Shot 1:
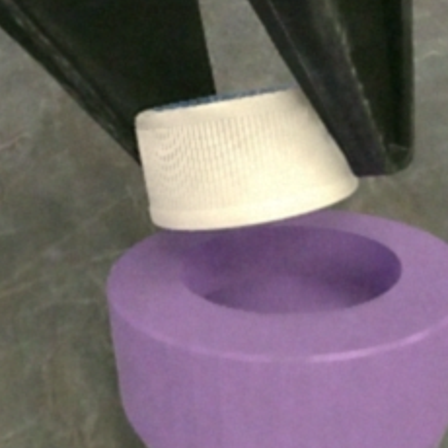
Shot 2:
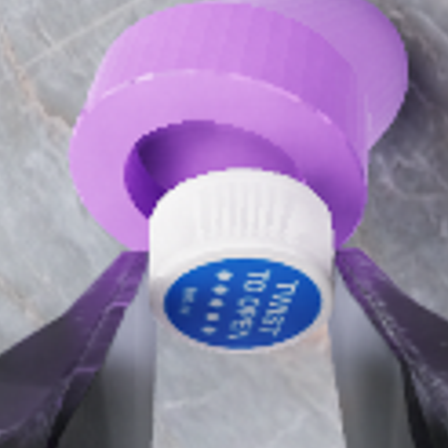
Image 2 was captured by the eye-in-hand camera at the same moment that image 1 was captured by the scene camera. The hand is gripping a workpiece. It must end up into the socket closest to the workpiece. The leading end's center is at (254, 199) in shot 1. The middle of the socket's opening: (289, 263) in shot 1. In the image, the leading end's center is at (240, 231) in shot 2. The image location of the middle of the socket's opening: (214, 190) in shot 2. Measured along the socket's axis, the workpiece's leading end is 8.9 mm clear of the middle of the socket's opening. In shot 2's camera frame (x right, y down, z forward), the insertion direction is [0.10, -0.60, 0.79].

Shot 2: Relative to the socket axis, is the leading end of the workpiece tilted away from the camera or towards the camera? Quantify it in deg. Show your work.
Leading end at (240, 231)
10 mm back along its center line: (242, 278)
If it were straight, that would be at (232, 278)
The difference has a component of 1.0 px towards the camera
At about 3.64 px/mm, that's 1.0 / 3.64 = 0.3 mm
Its back end leans asin(0.3 / 10) = 2° that way, so its leading end points away from the camera
Final answer: away, 2°

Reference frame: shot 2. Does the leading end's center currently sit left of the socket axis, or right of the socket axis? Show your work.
Leading end at (240, 231), socket at (214, 190)
Gap along the axis ≈ 8.9 mm
Pushed straight in, it lands at (247, 193)
Its miss has a component of 33.6 px right
Scale that way ≈ 5.67 px/mm
Offset = 33.6 / 5.67 = 5.9 mm
Final answer: right
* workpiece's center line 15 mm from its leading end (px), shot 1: (236, 98)
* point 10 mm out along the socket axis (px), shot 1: (289, 197)
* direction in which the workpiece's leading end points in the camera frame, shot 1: [0.17, 0.95, 0.25]
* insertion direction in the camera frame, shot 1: [0.04, 0.94, 0.34]
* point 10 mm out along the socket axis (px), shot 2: (204, 232)
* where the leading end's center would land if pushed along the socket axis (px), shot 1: (256, 255)
